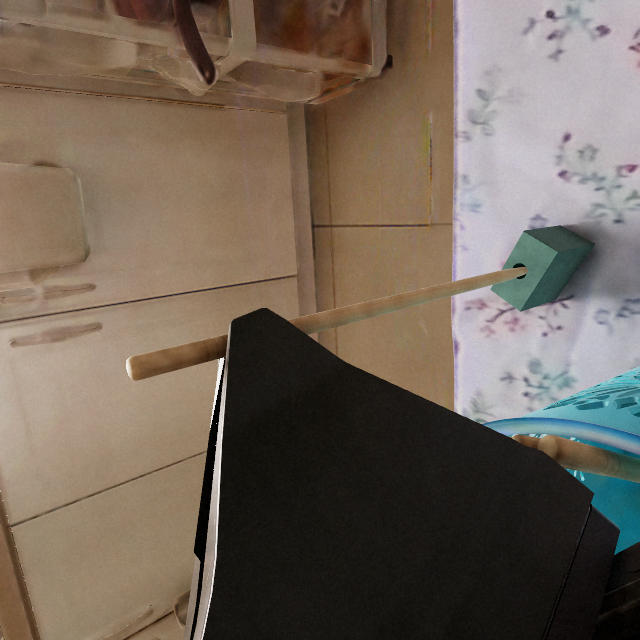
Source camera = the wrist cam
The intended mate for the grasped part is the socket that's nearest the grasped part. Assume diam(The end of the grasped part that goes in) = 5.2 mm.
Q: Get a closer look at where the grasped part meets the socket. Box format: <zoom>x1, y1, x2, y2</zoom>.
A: <zoom>470, 220, 570, 320</zoom>
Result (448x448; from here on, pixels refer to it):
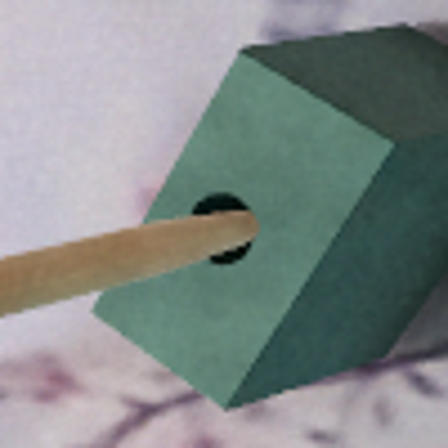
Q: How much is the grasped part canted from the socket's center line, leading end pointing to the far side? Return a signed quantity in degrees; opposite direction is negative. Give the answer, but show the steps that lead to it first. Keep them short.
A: Leading end at [245, 226]
30 mm back along its center line: [109, 260]
If it were straight, that would be at [89, 264]
The difference has a component of 19.6 px to the near side
At about 8.88 px/mm, that's 19.6 / 8.88 = 2.2 mm
Its rear end leans asin(2.2 / 30) = 4° that way, so its leading end points to the far side
Answer: 4
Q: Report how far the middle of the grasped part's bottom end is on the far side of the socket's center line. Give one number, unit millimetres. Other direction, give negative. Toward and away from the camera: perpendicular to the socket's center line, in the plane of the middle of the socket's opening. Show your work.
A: Leading end at [245, 226], socket at [221, 229]
Gap along the axis ≈ 5.8 mm
Pushed straight in, it lands at [273, 219]
Its miss has a component of 53.2 px to the near side
Scale that way ≈ 8.49 px/mm
Offset = 53.2 / 8.49 = 6.3 mm
Answer: -6.3
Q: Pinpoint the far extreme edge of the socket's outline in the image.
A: [188, 237]
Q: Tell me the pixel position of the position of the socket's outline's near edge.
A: [254, 220]
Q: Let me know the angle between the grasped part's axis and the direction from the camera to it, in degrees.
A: 25°
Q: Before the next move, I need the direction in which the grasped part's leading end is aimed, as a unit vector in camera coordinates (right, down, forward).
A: [0.75, -0.19, 0.63]
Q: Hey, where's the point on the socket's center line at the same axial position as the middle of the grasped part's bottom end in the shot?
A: [193, 235]
